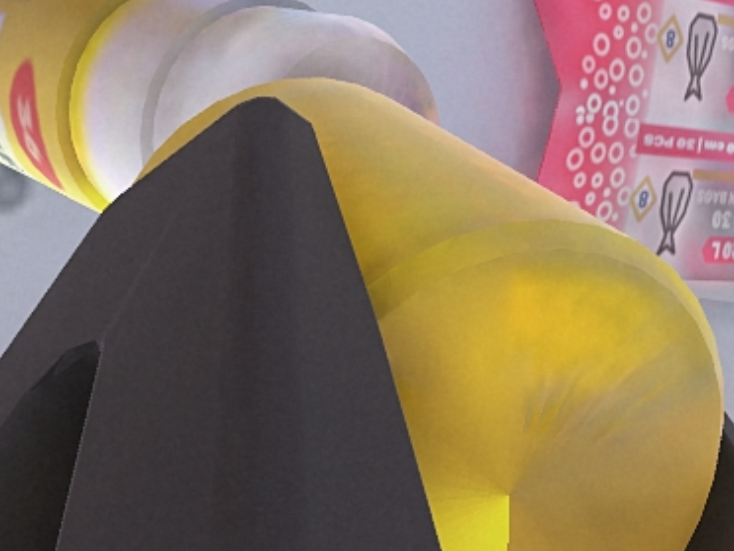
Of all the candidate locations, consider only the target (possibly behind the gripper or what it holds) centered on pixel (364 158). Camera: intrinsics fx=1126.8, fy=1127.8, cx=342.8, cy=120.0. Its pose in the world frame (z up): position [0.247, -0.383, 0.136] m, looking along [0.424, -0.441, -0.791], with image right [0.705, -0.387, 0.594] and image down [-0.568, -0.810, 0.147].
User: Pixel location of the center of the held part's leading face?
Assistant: (294, 261)

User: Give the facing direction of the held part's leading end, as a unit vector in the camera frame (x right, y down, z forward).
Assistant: [-0.37, -0.25, 0.89]

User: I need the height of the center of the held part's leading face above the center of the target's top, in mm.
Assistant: 3.8 mm

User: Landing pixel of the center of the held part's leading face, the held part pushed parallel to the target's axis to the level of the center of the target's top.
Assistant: (265, 248)

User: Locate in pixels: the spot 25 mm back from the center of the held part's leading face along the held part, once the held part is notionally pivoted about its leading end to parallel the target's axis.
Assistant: (569, 382)

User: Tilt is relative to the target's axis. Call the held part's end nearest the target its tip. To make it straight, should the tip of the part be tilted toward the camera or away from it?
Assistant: The tip should be tilted 11° toward the camera.

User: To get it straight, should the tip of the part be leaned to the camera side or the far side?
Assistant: Lean it 11° to the camera side.

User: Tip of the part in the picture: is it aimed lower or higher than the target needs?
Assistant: higher

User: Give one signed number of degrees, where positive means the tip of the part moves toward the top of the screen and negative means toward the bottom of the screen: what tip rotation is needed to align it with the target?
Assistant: -11

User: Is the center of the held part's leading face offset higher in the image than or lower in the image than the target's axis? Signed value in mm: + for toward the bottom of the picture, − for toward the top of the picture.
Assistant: 8.6

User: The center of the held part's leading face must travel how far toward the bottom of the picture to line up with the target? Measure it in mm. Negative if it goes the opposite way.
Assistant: -8.6

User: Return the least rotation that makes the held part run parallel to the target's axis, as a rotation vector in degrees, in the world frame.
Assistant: [2, 15, 0]

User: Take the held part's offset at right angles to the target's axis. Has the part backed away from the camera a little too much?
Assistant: No

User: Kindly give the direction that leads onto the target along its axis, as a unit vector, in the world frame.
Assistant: [0.00, 0.00, -1.00]

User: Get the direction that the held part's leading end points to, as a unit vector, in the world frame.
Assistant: [0.26, -0.04, -0.97]

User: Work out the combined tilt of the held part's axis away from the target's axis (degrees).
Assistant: 15°

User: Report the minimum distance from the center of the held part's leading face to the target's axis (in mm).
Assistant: 10.4 mm
